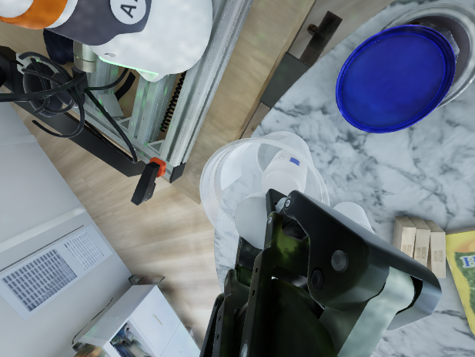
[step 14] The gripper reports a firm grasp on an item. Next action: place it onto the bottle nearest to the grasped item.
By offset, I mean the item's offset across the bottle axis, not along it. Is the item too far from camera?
Yes

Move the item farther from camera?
No

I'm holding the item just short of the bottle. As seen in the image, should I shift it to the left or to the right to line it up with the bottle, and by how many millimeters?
To the right, 5.2 mm

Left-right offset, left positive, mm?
5.2 mm

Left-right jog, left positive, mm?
-5.2 mm

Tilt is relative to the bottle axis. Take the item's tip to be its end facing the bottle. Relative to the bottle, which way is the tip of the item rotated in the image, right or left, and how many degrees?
Right, 6 degrees

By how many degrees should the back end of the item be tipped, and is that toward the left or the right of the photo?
6°, toward the right.

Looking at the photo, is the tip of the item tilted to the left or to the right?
To the right.

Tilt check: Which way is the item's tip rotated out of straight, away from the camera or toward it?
The tip is rotated 8° away from the camera.
